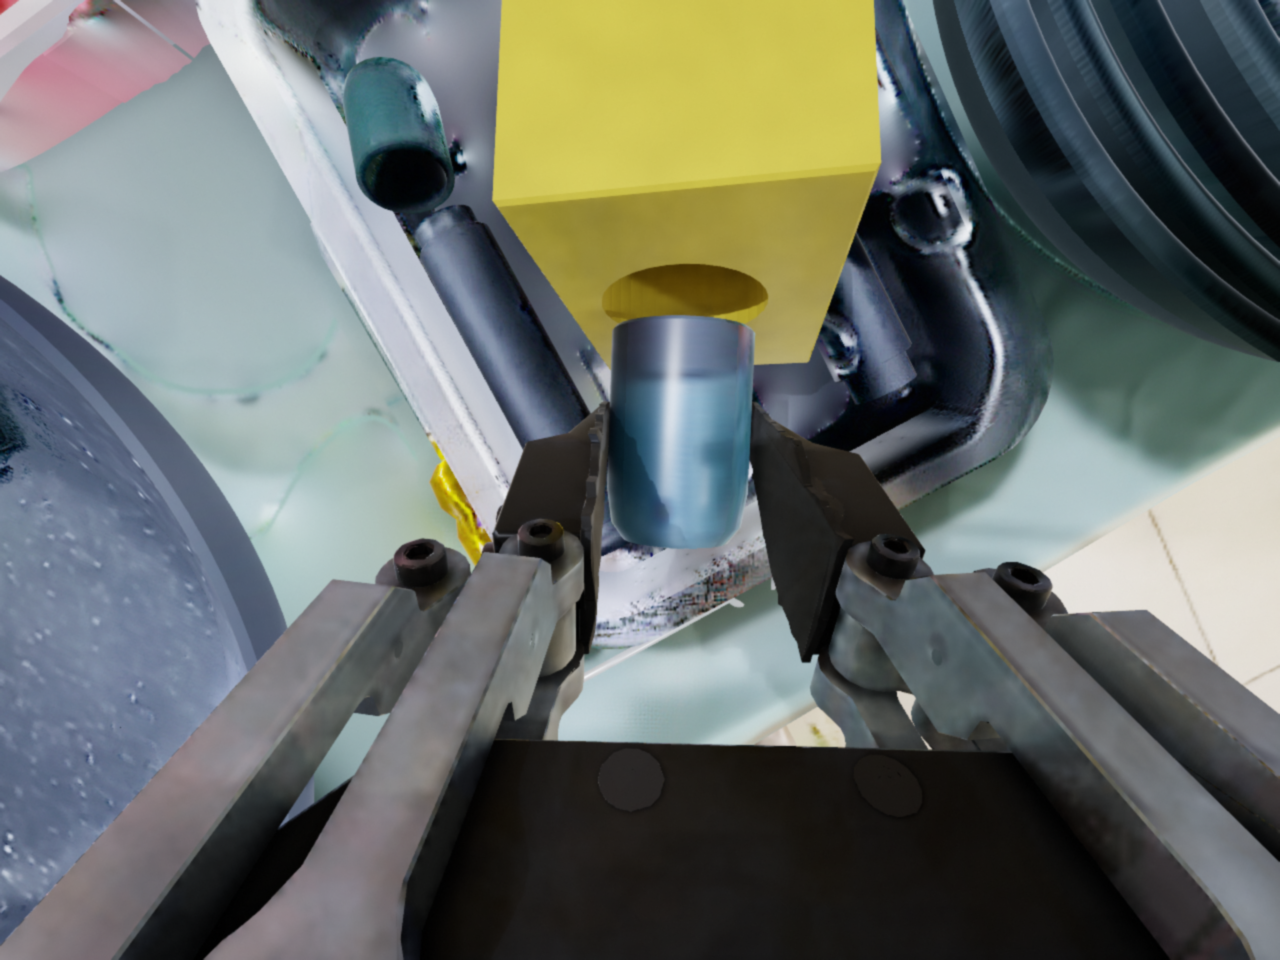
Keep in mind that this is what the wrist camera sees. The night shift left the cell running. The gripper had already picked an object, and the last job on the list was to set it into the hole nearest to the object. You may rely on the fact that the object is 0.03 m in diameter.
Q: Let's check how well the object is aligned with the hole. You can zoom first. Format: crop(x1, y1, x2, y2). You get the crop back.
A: crop(470, 200, 910, 640)
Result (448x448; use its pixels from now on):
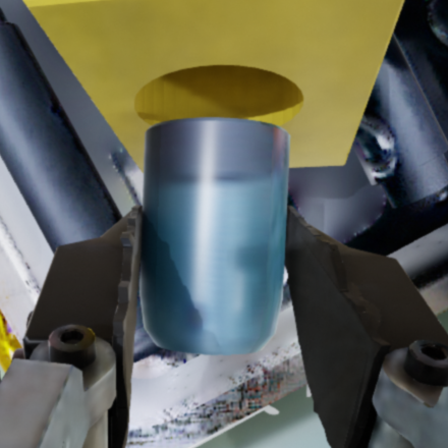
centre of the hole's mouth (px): [217, 107]
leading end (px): [217, 133]
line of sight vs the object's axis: 78.7°
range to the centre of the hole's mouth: 12.8 cm
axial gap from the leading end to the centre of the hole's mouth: 6 mm
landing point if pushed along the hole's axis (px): [217, 106]

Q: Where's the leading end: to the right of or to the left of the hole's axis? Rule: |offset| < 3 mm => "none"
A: none

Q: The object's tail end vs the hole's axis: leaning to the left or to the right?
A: left

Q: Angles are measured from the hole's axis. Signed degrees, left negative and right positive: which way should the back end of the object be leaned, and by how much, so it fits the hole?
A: +2.2°

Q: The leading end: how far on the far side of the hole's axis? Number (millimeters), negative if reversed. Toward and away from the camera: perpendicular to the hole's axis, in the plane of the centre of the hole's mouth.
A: 0

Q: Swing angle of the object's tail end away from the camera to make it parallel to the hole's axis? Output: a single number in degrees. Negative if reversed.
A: -10.6

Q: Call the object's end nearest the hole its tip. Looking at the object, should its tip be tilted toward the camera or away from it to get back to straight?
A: away
